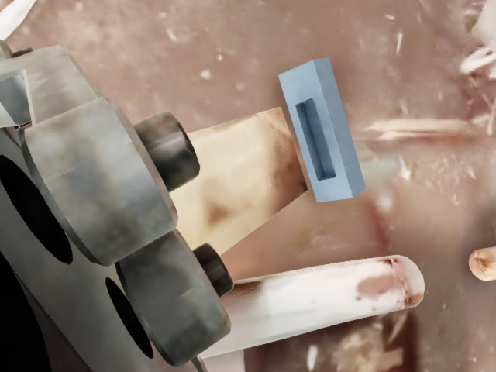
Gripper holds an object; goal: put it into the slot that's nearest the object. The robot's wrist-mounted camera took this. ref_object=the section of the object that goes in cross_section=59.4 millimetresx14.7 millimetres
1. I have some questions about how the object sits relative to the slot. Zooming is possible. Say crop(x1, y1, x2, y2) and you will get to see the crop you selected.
crop(110, 0, 400, 290)
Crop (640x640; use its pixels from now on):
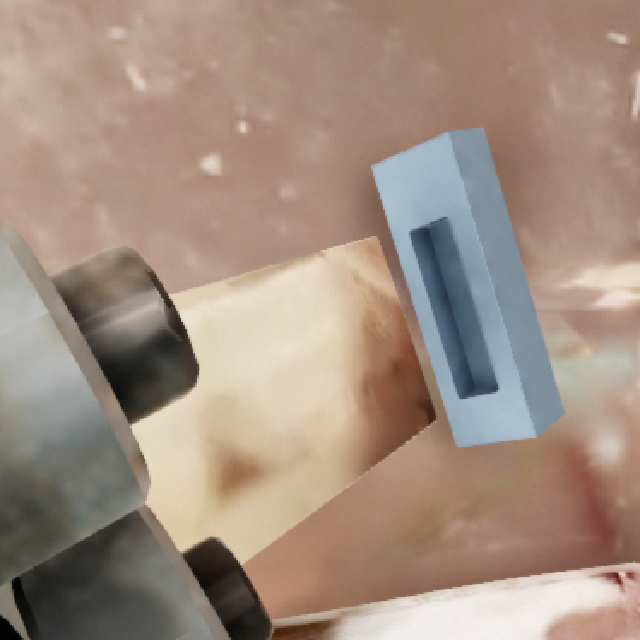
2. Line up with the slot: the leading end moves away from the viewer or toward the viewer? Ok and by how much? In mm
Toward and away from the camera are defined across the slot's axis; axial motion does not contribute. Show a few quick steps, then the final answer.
Leading end at (390, 334), slot at (453, 311)
Gap along the axis ≈ 36.0 mm
Pushed straight in, it lands at (447, 308)
Its miss has a component of 4.8 px away from the viewer
Scale that way ≈ 2.58 px/mm
Offset = 4.8 / 2.58 = 1.9 mm
=> 1.9 mm toward
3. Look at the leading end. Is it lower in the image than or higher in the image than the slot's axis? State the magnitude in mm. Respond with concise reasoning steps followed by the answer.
Leading end at (390, 334), slot at (453, 311)
Gap along the axis ≈ 36.0 mm
Pushed straight in, it lands at (447, 308)
Its miss has a component of 4.7 px toward the top of the picture
Scale that way ≈ 2.95 px/mm
Offset = 4.7 / 2.95 = 1.6 mm
=> 1.6 mm higher
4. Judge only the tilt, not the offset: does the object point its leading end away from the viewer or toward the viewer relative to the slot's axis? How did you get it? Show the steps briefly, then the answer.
Leading end at (390, 334)
50 mm back along its center line: (304, 374)
If it were straight, that would be at (288, 380)
The difference has a component of 16.4 px toward the viewer
At about 2.8 px/mm, that's 16.4 / 2.8 = 5.9 mm
Its tail end leans asin(5.9 / 50) = 7° that way, so its leading end points away from the viewer
=> away
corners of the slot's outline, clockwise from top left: (407, 230), (448, 215), (500, 392), (459, 399)
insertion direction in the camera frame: [0.61, -0.31, 0.73]
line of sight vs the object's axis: 29 degrees
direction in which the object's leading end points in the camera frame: [0.53, -0.28, 0.80]
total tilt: 7 degrees
